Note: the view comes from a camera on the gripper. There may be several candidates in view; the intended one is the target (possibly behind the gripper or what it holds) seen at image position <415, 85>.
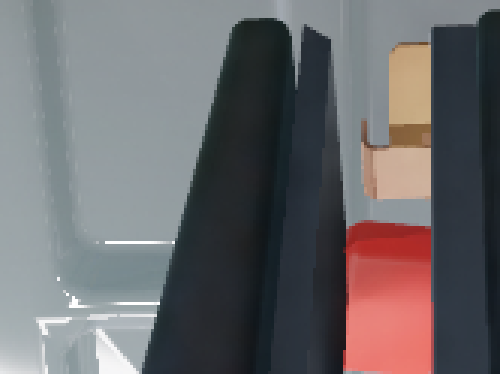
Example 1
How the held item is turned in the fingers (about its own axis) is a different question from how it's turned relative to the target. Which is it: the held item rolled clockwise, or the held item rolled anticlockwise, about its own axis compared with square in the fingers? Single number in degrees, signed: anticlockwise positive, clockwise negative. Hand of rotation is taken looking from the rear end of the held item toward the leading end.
-10
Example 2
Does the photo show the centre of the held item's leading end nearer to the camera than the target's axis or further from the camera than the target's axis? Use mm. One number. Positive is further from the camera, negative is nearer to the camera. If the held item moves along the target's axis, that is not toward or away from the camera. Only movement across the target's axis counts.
1.5
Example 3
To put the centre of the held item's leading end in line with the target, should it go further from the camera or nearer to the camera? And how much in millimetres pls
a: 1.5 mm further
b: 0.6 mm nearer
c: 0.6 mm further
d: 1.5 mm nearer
d
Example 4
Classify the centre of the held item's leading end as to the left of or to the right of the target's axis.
left
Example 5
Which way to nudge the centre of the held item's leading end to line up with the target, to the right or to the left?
right
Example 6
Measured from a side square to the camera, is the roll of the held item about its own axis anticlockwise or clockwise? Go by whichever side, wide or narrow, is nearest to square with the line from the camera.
clockwise
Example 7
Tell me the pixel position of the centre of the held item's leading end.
[392, 276]
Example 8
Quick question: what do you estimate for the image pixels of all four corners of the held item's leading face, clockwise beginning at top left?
[347, 211], [457, 222], [436, 337], [330, 328]
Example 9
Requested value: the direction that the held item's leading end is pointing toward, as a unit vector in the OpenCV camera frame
[-0.04, -0.53, 0.85]
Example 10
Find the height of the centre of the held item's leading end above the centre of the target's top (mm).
22.5
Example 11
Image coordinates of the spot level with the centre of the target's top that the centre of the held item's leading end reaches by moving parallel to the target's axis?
[389, 101]
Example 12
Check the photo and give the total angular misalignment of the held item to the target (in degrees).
2
